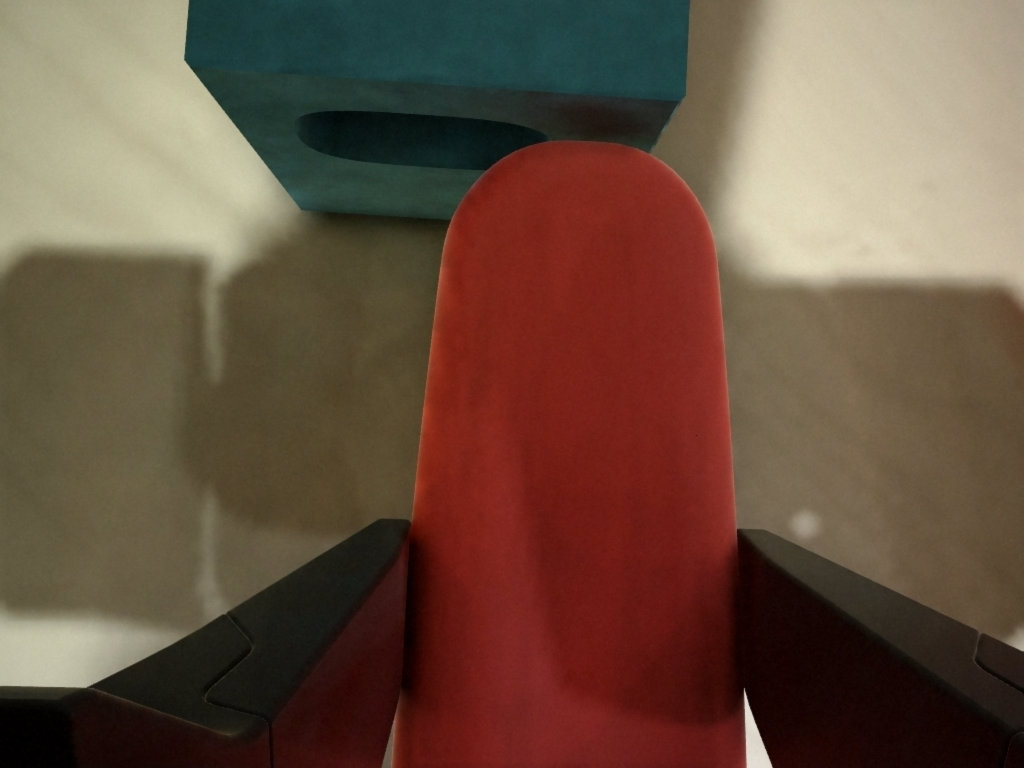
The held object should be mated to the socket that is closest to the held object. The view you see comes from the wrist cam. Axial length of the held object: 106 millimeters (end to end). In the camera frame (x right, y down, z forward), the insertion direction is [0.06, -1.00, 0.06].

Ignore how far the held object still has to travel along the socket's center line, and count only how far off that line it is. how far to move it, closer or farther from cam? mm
farther, 10.5 mm

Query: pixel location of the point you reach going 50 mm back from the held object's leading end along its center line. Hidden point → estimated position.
[572, 544]

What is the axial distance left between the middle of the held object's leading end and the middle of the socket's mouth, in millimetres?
3.5 mm

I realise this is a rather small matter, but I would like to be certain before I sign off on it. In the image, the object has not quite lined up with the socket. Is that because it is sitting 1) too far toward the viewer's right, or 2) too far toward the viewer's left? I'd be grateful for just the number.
1

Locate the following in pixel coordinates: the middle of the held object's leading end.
[580, 153]

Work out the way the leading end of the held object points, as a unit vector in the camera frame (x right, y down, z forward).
[0.03, -0.99, 0.12]

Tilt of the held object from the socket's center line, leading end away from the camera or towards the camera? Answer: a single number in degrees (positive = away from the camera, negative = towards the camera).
+3

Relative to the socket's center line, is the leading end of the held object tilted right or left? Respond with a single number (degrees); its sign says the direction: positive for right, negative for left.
-1

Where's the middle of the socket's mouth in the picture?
[425, 143]

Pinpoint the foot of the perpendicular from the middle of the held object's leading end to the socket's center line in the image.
[424, 167]

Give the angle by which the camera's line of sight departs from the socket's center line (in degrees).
71 degrees

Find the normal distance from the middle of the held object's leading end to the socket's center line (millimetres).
23.4 mm
